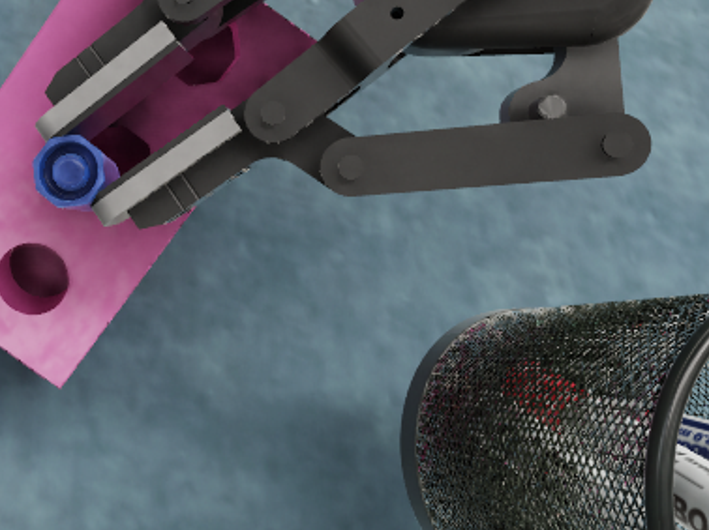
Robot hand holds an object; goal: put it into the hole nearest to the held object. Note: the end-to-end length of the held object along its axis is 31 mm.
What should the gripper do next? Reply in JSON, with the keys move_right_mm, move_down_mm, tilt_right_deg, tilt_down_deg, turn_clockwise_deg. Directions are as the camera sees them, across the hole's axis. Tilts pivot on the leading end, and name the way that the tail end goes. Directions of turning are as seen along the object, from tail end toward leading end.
{"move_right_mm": 5.6, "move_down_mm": -3.8, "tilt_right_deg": 3, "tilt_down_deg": 11, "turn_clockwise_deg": 0}

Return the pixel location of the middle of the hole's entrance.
(113, 165)

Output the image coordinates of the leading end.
(90, 181)

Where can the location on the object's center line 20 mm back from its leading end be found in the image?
(76, 175)

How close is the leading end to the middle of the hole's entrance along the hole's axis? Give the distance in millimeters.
Unclear when looking along the axis: roughly 0 to 11 mm. A side view would settle it.

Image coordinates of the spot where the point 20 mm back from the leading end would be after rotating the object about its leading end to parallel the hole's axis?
(81, 191)

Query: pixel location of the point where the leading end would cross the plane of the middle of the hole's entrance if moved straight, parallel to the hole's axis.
(92, 179)
